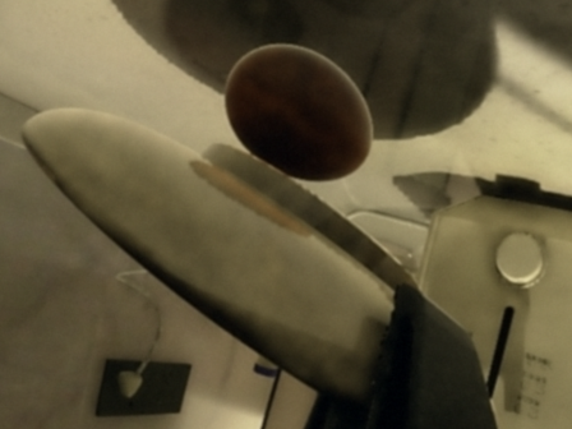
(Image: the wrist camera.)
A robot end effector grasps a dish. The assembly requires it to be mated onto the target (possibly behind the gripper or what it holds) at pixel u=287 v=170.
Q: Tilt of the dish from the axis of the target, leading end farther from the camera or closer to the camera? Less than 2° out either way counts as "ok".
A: ok

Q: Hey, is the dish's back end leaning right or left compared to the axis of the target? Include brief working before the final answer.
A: Leading end at (316, 224)
30 mm back along its center line: (263, 297)
If it were straight, that would be at (290, 310)
The difference has a component of 29.7 px left
At about 3.02 px/mm, that's 29.7 / 3.02 = 9.8 mm
Its back end leans asin(9.8 / 30) = 19° that way, so its leading end points right
Final answer: left

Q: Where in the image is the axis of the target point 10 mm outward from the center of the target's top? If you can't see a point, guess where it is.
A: (278, 197)

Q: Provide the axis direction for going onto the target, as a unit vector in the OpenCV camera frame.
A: [0.29, -0.96, 0.07]

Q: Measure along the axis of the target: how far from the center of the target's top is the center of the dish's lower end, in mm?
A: 14.8 mm

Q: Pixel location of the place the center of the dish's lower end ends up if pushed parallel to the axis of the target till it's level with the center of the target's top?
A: (329, 183)

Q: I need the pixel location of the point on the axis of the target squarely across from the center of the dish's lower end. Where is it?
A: (274, 211)
